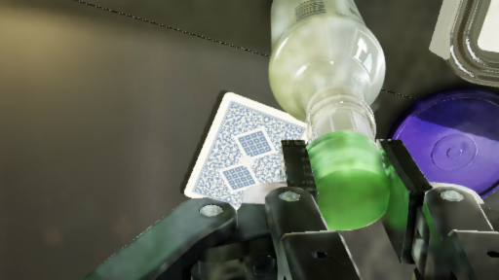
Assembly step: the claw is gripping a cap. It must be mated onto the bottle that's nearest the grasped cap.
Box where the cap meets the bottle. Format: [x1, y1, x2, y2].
[250, 60, 410, 220]
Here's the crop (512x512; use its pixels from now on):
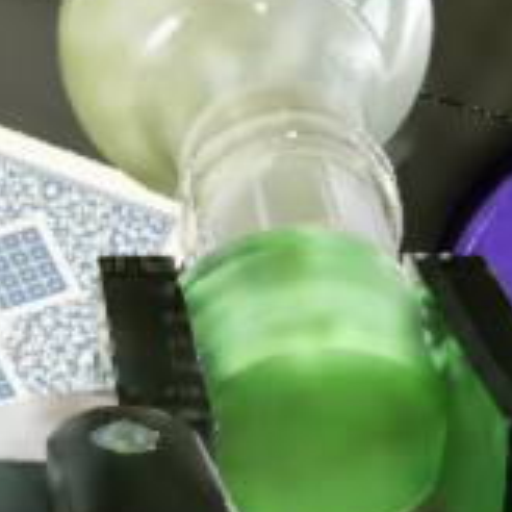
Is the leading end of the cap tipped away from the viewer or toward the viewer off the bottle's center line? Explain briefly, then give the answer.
If it were straight, the cap would be seen about 33° from end-on
It's seen about 41° from end-on
Its tail end leans 41 - 33 = 8° away from the viewer, so its leading end points toward the viewer
So: toward
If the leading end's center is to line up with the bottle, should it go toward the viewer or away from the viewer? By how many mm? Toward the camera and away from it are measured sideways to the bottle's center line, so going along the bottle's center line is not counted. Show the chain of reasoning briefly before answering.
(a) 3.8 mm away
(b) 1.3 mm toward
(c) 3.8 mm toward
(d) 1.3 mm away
Leading end at (286, 327), bottle at (308, 302)
Gap along the axis ≈ 9.4 mm
Pushed straight on, it lands at (275, 277)
Its miss has a component of 31.6 px toward the viewer
Scale that way ≈ 8.34 px/mm
Offset = 31.6 / 8.34 = 3.8 mm
So: a
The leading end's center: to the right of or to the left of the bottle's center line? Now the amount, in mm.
left, 2.7 mm
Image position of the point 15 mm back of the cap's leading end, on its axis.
(309, 435)
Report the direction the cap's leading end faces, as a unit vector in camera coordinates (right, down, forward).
[0.00, -0.61, 0.79]
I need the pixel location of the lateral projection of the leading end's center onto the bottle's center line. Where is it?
(320, 353)
